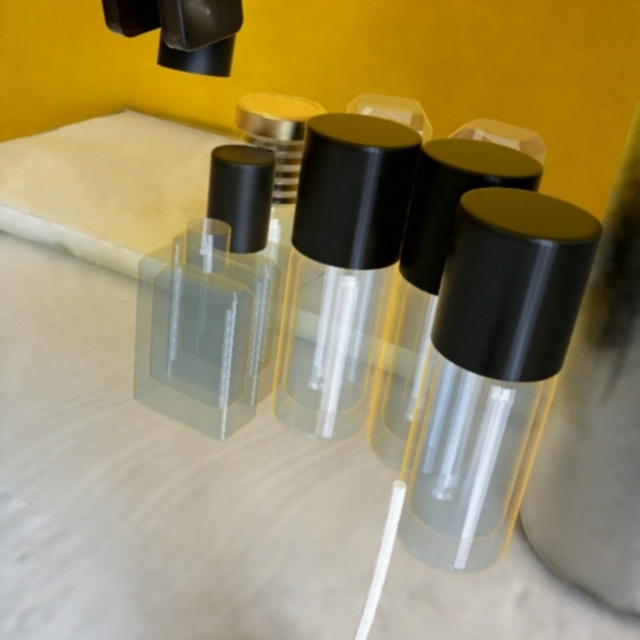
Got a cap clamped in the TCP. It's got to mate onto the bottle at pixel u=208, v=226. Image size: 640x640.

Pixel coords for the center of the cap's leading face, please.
[193, 69]

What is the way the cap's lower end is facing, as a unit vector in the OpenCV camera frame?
[-0.18, 0.93, 0.33]

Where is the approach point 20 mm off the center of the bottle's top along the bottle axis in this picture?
[213, 157]

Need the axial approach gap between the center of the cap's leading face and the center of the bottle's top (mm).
42 mm

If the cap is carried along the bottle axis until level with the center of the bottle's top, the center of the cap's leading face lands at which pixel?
[184, 218]

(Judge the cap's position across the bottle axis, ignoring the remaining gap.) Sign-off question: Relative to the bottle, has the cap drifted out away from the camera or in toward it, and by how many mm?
Out away from the camera, 5 mm

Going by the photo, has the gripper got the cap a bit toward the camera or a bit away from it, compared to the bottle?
A bit away from the camera, 5 mm.

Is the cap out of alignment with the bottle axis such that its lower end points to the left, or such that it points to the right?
left

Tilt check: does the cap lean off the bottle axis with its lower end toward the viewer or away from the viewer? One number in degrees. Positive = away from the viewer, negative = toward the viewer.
-8

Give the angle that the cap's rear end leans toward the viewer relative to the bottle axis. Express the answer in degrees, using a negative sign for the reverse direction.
-8
